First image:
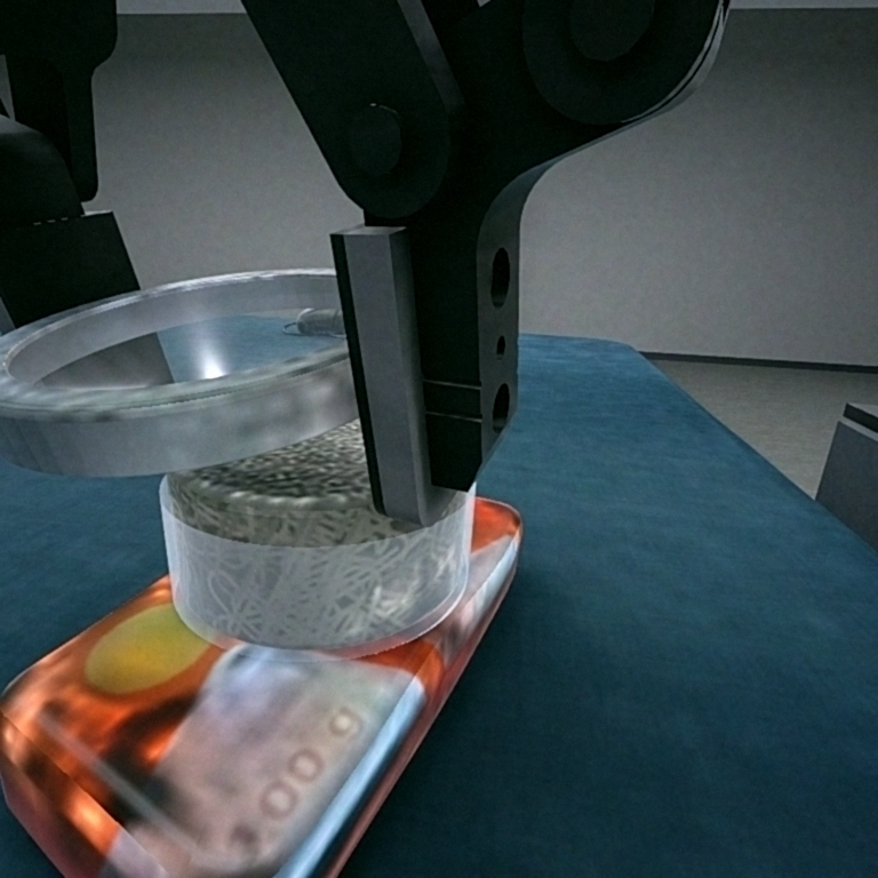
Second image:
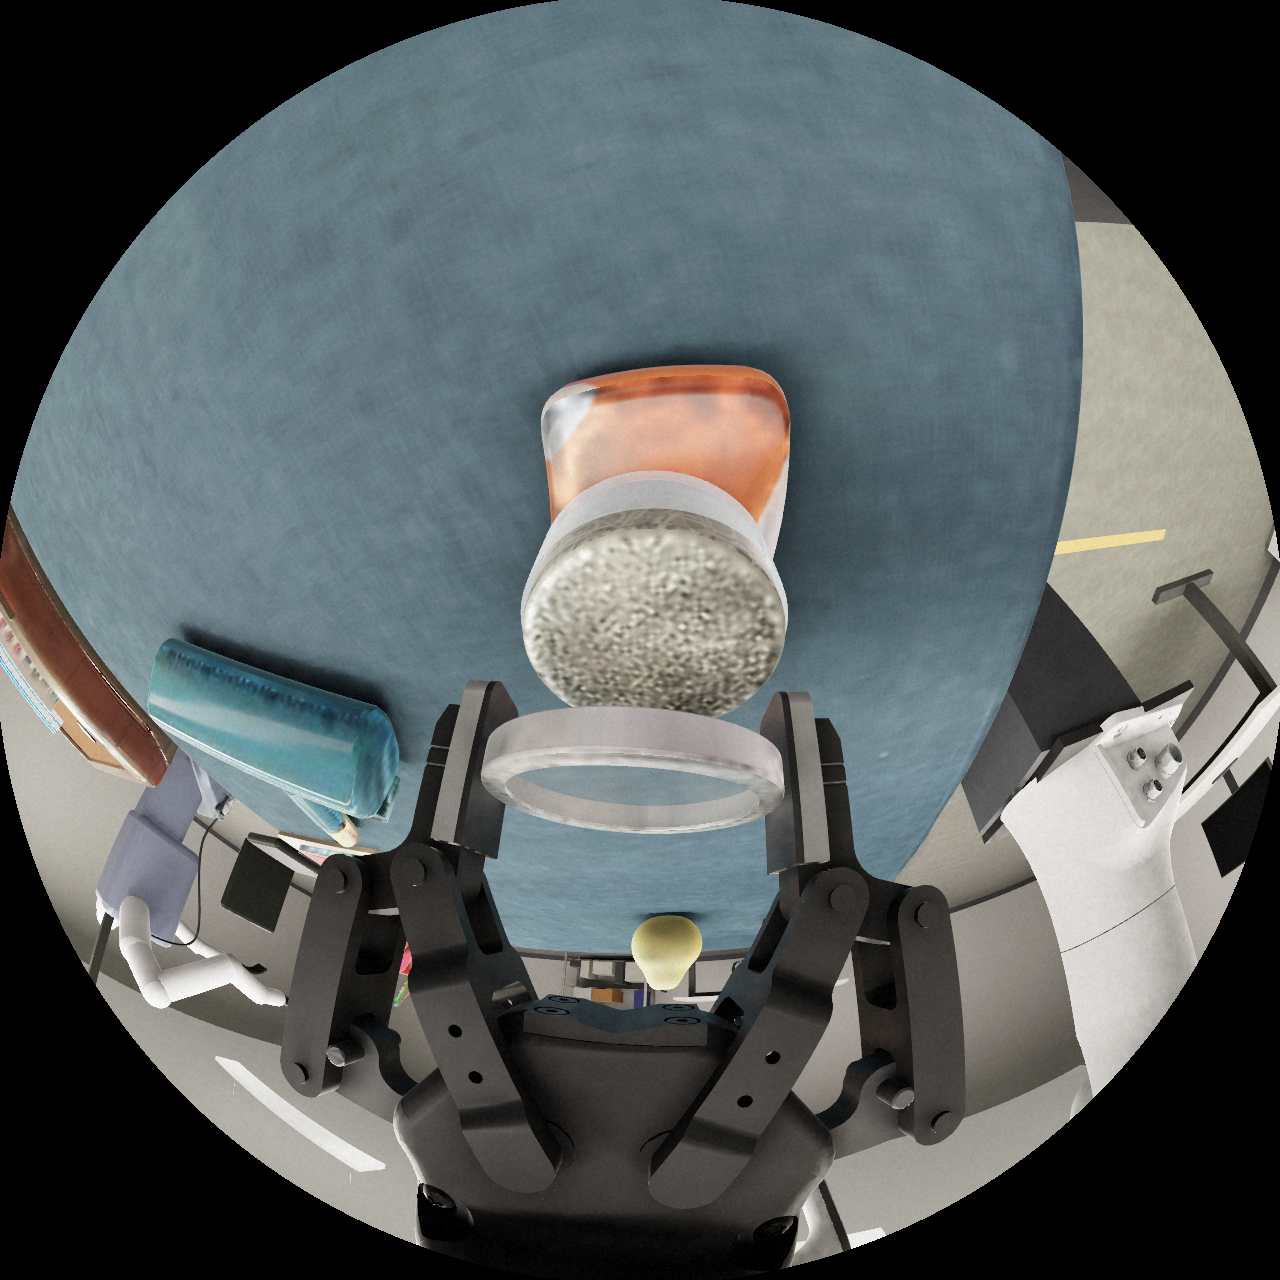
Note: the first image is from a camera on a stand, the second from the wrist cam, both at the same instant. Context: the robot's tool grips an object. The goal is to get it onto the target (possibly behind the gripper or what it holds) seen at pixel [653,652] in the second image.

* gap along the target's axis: 17.2 mm
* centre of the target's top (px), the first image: [325, 441]
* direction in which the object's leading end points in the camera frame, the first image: [0.07, 0.86, 0.50]
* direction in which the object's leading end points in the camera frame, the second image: [0.05, -0.81, 0.58]
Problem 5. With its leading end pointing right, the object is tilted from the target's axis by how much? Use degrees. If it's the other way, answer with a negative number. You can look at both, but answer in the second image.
+0.6
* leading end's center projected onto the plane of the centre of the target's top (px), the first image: [239, 468]
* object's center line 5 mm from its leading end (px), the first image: [221, 334]
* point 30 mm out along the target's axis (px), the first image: [321, 279]
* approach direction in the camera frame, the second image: [0.04, -0.66, 0.75]
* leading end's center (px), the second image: [633, 771]
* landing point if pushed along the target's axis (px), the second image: [636, 709]
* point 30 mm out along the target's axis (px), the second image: [649, 778]
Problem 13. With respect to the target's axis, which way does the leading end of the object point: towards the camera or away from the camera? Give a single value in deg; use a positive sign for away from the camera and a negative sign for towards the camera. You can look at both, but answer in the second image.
-13.1
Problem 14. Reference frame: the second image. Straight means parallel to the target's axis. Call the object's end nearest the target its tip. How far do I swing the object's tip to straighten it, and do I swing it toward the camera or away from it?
13.1°, away from the camera
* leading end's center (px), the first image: [230, 365]
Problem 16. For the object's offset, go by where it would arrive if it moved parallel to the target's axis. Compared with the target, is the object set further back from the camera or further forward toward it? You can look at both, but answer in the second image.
Further back
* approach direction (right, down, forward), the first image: [-0.04, 0.95, 0.32]
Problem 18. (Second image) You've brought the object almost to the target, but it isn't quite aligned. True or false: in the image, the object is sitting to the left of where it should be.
True
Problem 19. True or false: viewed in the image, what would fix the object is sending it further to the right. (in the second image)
True
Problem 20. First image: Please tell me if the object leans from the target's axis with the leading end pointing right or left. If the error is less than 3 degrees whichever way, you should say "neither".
right
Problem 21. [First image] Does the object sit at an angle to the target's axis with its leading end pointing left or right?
right
